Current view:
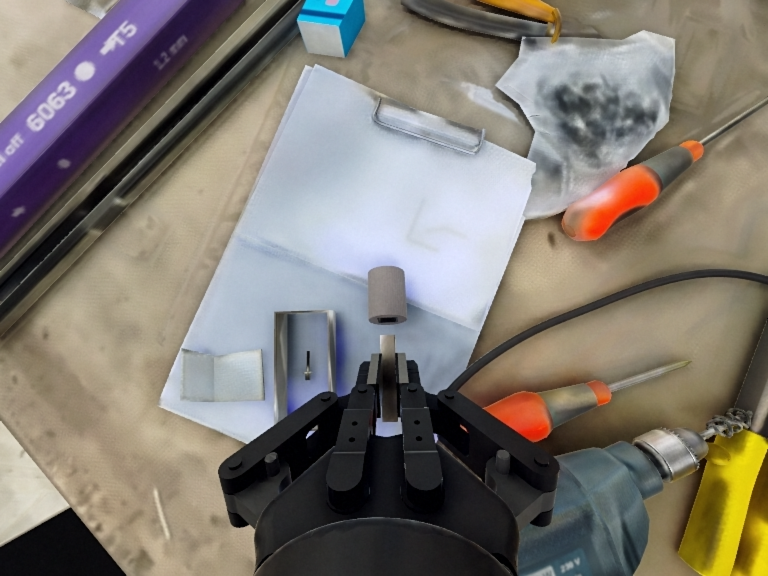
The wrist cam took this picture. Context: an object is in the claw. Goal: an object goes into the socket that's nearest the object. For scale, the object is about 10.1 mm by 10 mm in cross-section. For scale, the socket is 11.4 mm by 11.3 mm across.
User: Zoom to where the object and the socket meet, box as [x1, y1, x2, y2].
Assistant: [320, 290, 420, 390]
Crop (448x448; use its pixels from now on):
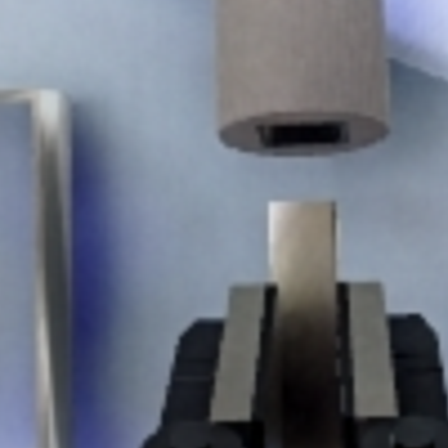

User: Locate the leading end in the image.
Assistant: (304, 207)

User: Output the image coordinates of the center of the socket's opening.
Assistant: (303, 134)

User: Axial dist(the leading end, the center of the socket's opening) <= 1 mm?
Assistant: no

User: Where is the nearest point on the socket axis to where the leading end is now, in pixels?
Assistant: (306, 204)

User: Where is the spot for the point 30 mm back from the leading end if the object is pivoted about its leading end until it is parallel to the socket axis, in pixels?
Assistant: (311, 409)

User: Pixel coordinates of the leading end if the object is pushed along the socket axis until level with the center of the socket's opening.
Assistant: (301, 138)

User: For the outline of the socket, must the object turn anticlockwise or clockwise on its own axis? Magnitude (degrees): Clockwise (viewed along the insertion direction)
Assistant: Unclear from this view: probably between 28° clockwise and 4° anticlockwise. A closer look or another angle would help.

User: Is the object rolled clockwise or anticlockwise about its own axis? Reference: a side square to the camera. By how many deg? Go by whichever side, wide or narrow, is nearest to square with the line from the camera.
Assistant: Hard to tell from this view: somewhere between 7° clockwise and 25° anticlockwise. A closer look or another angle would help.

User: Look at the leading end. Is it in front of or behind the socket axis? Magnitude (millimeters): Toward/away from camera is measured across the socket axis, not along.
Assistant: Hard to tell from this view: somewhere between 0 mm and 11 mm behind. A closer look or another angle would help.

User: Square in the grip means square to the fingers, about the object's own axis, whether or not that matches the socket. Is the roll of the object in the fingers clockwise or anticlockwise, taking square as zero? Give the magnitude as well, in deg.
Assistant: Unclear from this view: somewhere between 18° clockwise and 15° anticlockwise. A closer look or another angle would help.

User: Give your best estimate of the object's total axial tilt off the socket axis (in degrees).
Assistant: 1°
